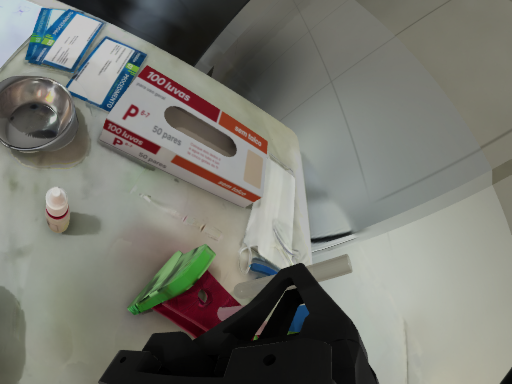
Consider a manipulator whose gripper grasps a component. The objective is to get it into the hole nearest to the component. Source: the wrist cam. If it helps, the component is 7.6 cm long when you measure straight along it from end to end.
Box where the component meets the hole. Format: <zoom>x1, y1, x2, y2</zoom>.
<zoom>170, 230, 290, 350</zoom>
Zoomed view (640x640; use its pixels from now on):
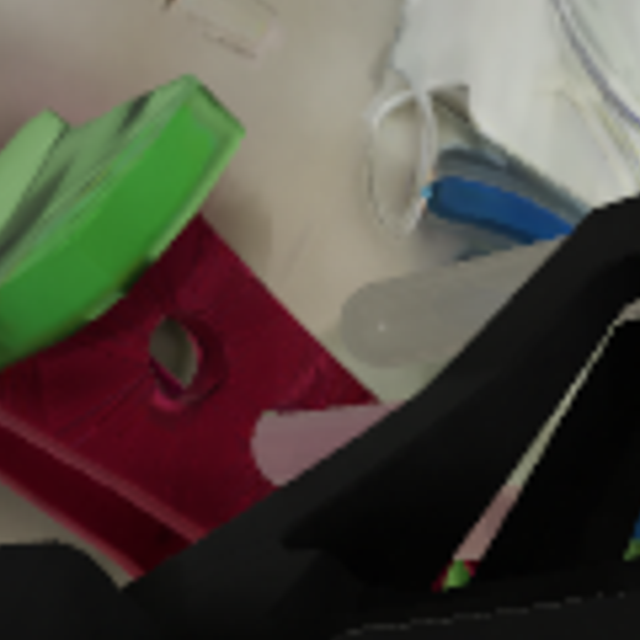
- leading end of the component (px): (347, 332)
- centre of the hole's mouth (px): (189, 355)
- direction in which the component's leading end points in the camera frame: [-0.85, 0.36, 0.39]
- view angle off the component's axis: 56°
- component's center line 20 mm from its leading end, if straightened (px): (452, 314)
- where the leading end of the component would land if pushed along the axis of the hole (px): (218, 351)
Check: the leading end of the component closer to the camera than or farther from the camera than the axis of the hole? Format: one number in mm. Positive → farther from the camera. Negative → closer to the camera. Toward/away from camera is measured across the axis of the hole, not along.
4.8
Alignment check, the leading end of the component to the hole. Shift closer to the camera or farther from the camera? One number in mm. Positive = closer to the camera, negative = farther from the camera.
4.8
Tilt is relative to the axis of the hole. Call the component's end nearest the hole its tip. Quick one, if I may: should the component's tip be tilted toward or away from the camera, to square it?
Away
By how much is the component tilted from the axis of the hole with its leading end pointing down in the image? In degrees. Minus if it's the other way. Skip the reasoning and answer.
2
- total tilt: 19°
